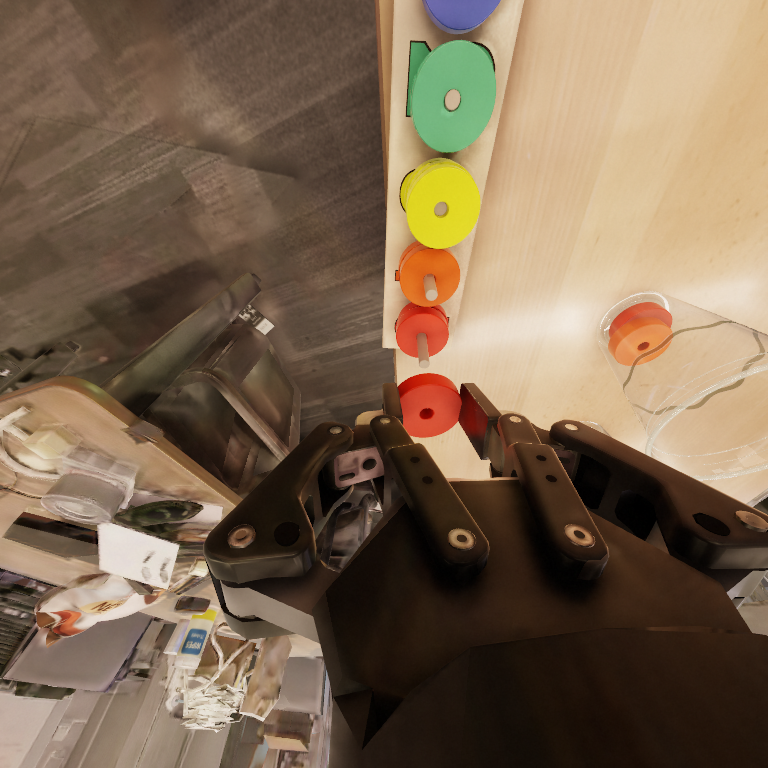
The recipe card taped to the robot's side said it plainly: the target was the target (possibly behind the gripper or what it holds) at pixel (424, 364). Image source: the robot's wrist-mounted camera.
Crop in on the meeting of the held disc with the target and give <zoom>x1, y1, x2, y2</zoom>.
<zoom>380, 340, 480, 440</zoom>
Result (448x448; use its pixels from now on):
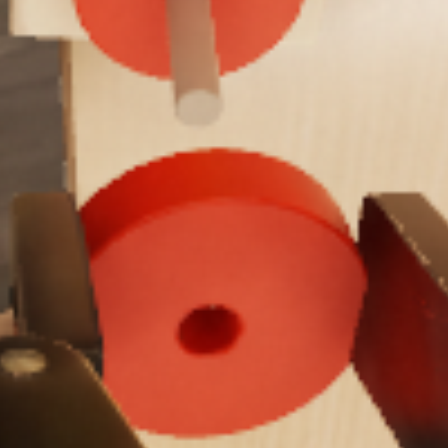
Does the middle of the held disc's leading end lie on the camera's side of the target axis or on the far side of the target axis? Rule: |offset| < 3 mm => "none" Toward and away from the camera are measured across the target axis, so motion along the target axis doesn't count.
none
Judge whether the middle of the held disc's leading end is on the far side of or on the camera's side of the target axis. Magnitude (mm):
camera's side, 0.9 mm
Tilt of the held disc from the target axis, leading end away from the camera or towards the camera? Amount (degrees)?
away, 4.1 degrees
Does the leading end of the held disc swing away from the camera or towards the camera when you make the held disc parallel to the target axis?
towards
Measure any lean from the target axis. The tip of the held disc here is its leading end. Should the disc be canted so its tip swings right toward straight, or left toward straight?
Right
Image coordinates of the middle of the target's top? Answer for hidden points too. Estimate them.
(199, 110)
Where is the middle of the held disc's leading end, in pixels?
(199, 271)
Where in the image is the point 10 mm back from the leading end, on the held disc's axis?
(214, 326)
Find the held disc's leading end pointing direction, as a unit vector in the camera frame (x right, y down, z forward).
[-0.06, -0.59, 0.81]
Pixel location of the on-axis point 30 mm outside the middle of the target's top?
(215, 259)
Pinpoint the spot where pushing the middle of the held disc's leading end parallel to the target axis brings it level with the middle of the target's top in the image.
(183, 107)
